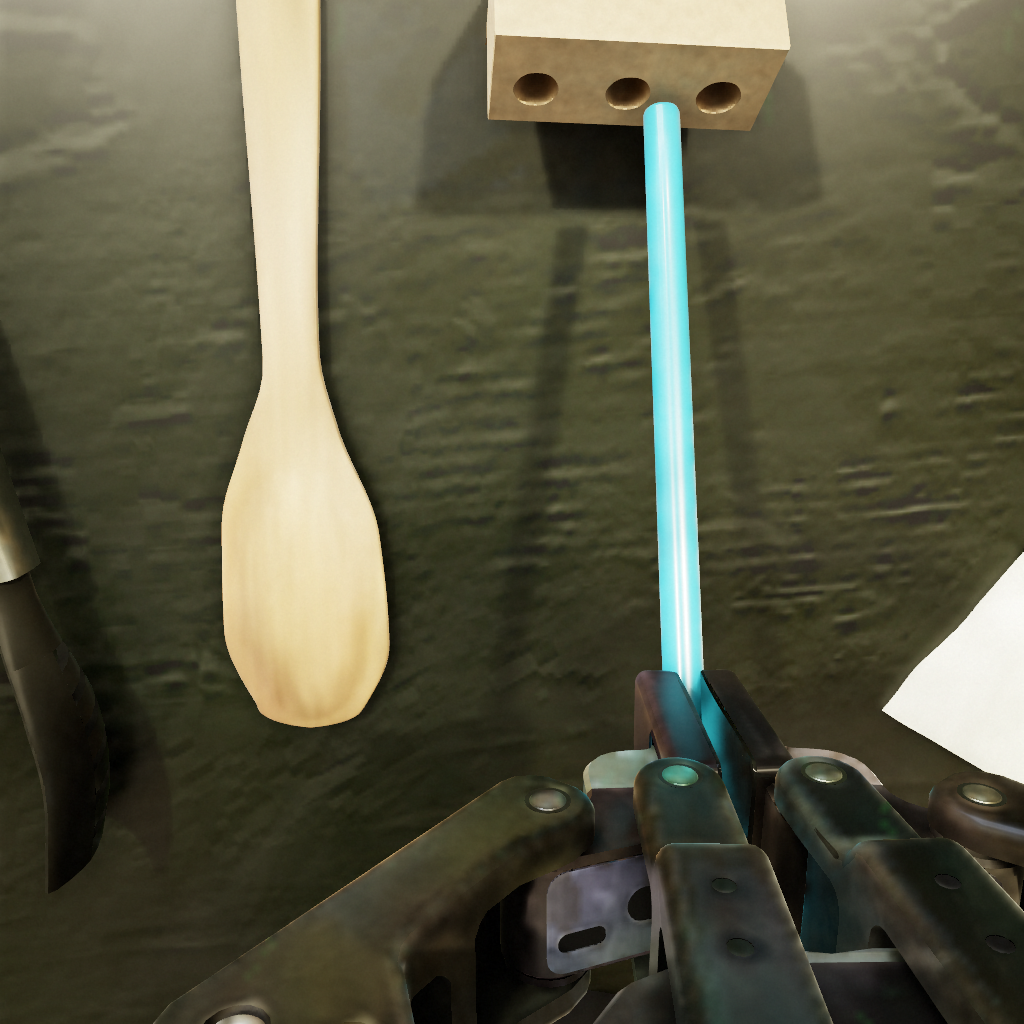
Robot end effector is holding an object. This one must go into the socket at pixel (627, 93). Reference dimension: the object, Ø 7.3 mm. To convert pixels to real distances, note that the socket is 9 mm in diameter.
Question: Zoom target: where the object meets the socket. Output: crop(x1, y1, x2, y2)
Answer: crop(530, 30, 750, 250)
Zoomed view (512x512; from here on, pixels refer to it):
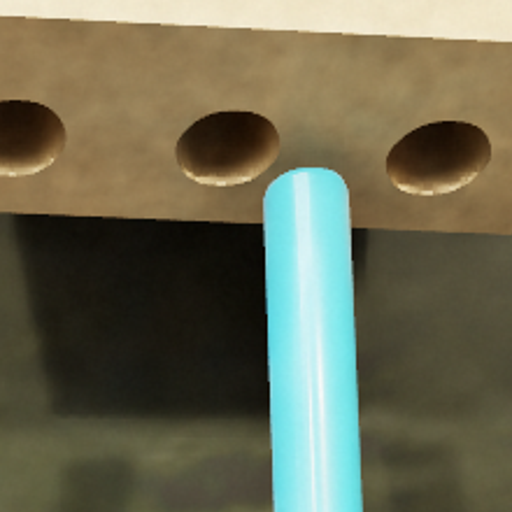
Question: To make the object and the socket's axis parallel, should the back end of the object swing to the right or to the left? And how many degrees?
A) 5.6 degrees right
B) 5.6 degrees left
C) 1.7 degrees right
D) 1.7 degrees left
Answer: C
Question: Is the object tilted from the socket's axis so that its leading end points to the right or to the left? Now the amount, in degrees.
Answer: 1.7 degrees right
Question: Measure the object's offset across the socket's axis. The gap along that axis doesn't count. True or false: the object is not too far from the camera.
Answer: False
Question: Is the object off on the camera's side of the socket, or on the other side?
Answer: the other side
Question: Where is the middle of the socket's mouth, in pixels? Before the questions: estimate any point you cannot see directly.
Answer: [227, 148]
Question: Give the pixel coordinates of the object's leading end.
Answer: [305, 187]
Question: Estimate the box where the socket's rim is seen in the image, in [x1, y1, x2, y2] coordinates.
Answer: [175, 110, 280, 185]
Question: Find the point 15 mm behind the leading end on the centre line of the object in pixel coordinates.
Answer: [311, 346]
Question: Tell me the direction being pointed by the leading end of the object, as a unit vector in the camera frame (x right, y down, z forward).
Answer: [-0.01, -0.98, 0.18]
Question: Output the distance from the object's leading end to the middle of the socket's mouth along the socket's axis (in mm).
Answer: 2.2
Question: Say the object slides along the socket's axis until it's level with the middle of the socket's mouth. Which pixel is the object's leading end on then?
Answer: [304, 165]
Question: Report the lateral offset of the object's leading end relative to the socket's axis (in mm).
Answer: 7.2
